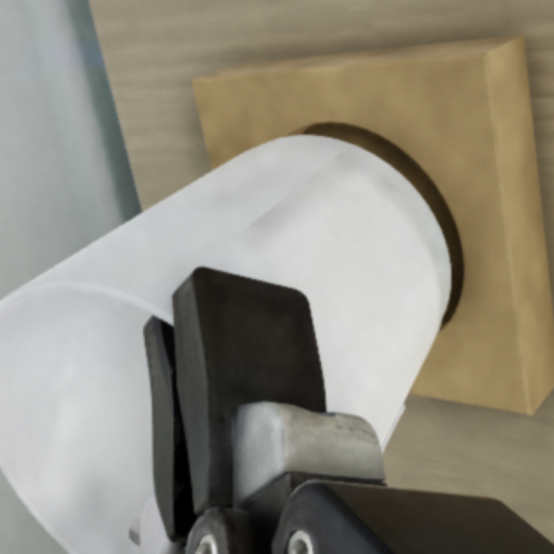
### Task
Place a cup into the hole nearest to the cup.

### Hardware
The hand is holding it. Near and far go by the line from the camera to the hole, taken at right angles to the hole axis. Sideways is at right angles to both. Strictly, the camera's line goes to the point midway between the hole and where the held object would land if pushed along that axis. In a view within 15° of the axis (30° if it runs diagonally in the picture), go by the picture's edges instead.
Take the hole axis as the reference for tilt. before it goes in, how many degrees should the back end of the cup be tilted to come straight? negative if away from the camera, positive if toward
-7°
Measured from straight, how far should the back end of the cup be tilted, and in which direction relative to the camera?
7°, away from the camera
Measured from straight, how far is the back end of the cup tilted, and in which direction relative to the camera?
7°, toward the camera
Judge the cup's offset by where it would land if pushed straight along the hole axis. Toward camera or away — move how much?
7.8 mm away from the camera.
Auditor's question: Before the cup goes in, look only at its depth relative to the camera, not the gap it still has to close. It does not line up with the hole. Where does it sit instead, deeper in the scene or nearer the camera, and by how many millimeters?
Nearer the camera, 7.8 mm
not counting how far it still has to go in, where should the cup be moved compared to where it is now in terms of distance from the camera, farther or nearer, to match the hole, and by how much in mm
farther, 7.8 mm
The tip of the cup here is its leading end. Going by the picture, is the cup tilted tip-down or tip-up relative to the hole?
tip-up
